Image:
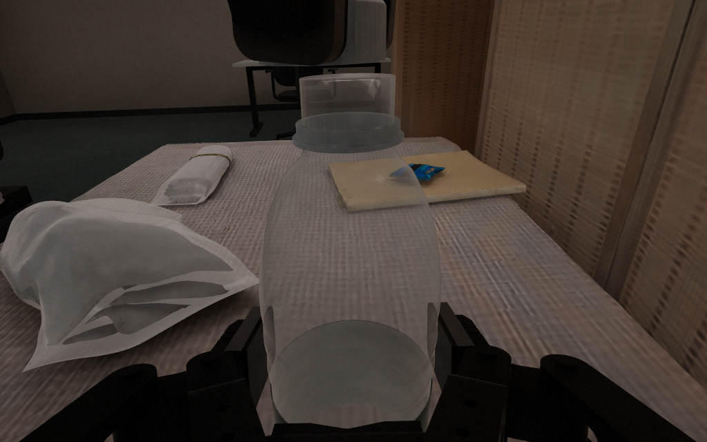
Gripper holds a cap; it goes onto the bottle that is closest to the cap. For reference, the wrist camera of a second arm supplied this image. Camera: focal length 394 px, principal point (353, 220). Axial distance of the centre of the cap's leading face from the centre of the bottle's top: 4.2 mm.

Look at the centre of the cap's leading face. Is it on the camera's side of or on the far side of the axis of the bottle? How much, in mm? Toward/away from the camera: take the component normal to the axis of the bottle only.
Can't tell exactly from this view: probably between 15.0 mm to the camera's side and 2.0 mm to the camera's side. A closer look or another angle would help.
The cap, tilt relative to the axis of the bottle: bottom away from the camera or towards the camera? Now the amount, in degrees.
0°
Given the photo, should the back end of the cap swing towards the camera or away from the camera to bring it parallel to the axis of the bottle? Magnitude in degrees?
0°
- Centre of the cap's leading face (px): (323, 62)
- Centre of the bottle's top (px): (347, 76)
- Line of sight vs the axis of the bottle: 85°
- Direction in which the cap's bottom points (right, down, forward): [0.03, 0.91, 0.42]
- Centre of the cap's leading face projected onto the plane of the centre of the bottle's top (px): (323, 80)
